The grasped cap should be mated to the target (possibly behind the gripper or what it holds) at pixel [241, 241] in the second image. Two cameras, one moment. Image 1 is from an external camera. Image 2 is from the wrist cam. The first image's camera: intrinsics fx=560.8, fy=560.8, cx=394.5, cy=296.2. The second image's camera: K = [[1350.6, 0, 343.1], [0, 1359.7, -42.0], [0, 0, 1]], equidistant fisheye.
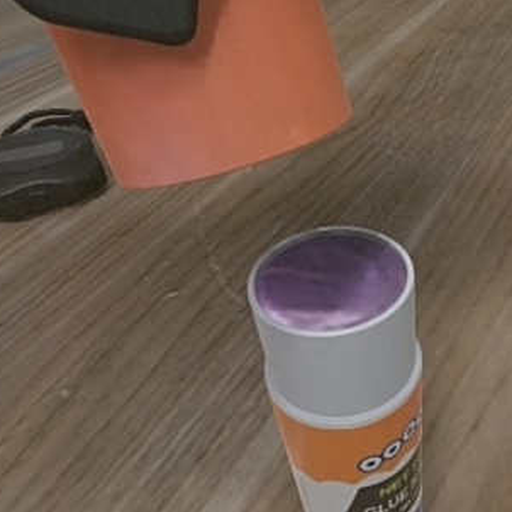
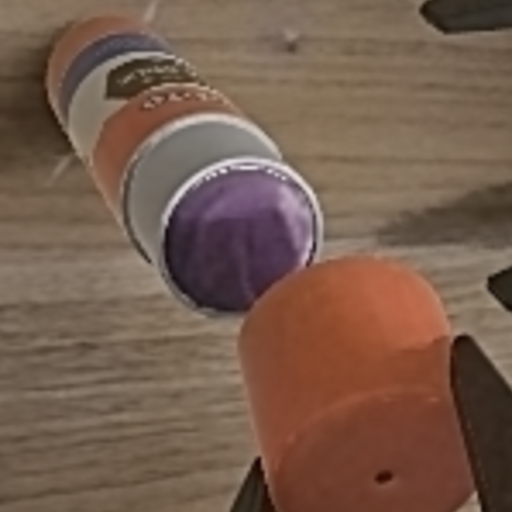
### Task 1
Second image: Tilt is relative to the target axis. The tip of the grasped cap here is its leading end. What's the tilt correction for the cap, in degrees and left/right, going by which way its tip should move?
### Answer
8.5° left
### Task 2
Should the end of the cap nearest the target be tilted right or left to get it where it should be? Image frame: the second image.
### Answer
left
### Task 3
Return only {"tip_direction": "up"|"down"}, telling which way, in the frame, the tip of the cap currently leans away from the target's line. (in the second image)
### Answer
{"tip_direction": "up"}
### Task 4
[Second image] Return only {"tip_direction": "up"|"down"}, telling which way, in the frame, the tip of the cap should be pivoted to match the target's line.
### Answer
{"tip_direction": "down"}
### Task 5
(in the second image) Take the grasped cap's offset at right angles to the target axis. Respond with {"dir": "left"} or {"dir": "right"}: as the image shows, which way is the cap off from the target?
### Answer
{"dir": "right"}
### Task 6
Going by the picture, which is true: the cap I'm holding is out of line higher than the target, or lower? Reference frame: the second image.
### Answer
lower
